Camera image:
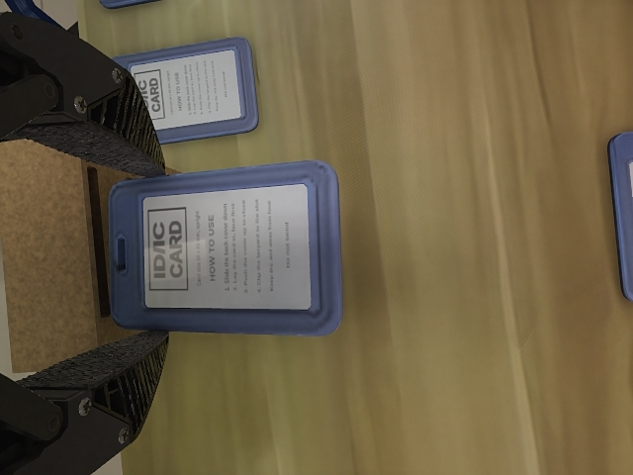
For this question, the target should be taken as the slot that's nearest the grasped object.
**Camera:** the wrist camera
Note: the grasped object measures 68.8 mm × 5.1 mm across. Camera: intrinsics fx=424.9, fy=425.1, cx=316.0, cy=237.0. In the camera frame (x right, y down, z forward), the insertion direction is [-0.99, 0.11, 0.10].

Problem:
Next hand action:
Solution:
Tilt the grasped object's tail end 3 deg toward the top of the picture and 12 deg further from the camera, pivoting on its leading end. Move the grasped object 6.7 mm toward the top of the picture. Then push it straight in.
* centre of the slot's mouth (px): x=98, y=241
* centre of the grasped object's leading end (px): x=111, y=254
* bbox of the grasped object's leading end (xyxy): [106, 190, 117, 320]
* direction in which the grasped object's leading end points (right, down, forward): [-0.95, 0.04, 0.31]
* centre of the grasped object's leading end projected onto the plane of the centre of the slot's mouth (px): x=100, y=256
